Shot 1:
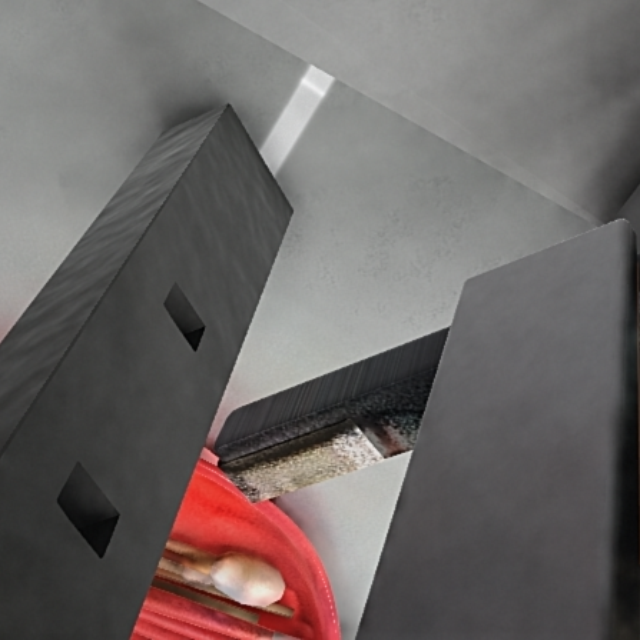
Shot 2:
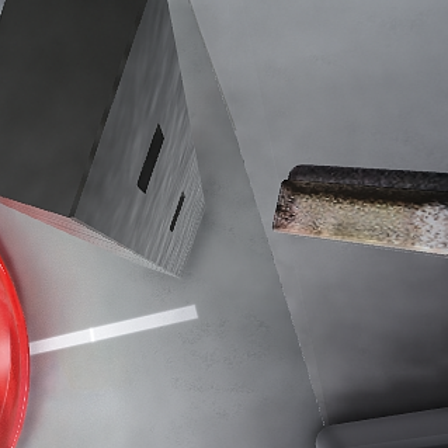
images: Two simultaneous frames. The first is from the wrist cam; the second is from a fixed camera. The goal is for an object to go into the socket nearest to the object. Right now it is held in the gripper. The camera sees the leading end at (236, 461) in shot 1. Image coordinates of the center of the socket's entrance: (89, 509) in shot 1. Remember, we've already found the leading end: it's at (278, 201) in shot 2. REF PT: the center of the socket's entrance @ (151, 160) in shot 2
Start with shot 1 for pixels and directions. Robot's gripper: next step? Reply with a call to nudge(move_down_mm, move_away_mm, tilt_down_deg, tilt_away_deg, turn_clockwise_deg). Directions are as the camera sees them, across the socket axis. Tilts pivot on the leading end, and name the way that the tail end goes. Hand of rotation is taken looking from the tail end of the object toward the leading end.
nudge(-0.5, -2.1, 0, 11, 2)
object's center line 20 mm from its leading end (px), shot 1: (327, 428)
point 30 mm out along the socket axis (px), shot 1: (236, 458)
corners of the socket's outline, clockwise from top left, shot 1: (77, 460), (121, 516), (101, 560), (55, 502)
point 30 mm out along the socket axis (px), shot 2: (289, 194)
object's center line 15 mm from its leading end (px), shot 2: (363, 210)
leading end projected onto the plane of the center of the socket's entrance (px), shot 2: (149, 169)
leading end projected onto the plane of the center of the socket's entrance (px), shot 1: (97, 509)
